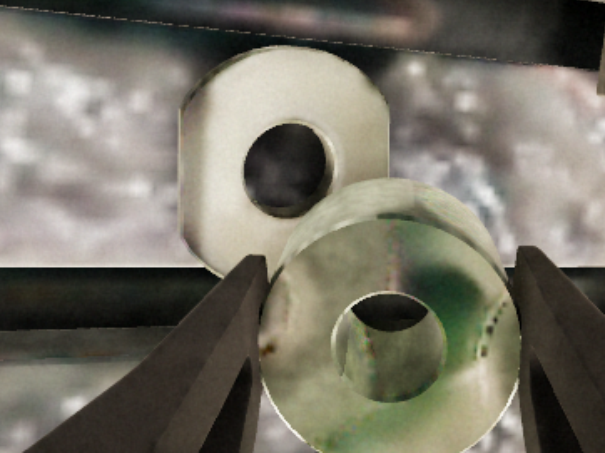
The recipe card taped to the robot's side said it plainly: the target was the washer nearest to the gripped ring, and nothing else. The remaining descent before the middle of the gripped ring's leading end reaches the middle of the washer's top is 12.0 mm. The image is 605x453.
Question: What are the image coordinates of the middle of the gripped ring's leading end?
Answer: (390,287)

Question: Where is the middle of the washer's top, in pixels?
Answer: (290,169)

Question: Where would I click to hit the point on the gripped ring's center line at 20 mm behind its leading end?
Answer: (388,344)

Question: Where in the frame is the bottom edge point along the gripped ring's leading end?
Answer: (390,394)

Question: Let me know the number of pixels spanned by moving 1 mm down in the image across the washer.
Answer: 5.3

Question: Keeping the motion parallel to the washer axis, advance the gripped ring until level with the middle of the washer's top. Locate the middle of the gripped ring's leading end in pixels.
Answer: (369,265)

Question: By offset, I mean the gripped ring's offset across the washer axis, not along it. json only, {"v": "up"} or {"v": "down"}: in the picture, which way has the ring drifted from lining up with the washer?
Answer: {"v": "down"}

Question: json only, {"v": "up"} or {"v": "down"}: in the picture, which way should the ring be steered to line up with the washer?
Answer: {"v": "up"}

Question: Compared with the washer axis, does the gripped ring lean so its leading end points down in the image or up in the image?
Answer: up
